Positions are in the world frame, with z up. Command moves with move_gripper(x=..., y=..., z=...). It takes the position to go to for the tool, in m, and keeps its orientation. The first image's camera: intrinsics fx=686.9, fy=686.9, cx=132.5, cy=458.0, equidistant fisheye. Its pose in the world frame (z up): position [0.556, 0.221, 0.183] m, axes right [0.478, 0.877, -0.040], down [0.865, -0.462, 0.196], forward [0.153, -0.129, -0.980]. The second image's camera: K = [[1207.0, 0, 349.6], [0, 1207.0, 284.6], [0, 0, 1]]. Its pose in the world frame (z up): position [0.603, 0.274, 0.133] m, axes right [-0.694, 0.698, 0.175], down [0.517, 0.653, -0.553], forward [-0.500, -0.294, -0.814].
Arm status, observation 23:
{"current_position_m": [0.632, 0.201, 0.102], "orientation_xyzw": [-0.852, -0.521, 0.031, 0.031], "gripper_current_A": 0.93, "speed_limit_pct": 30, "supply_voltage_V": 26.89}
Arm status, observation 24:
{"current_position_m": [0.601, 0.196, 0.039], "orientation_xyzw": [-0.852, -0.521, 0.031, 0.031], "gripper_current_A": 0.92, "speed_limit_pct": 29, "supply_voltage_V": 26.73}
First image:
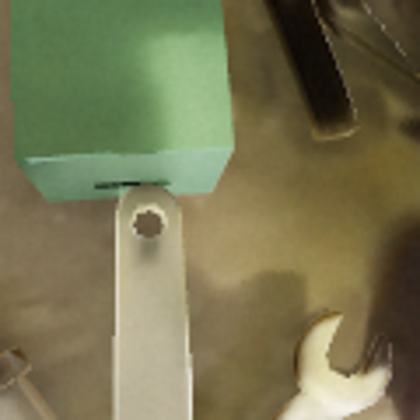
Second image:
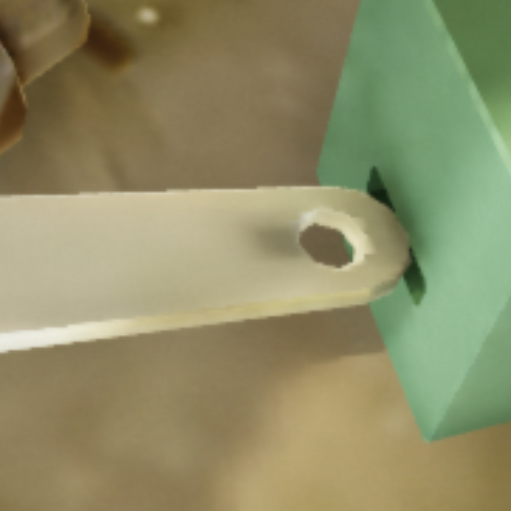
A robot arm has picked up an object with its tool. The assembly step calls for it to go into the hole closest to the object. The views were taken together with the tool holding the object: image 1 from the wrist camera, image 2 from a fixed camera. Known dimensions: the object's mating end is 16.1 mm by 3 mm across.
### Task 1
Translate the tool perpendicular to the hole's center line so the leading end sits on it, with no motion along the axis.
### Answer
move_gripper(x=0.599, y=0.193, z=0.035)

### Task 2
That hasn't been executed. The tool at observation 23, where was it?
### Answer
[0.632, 0.201, 0.102]
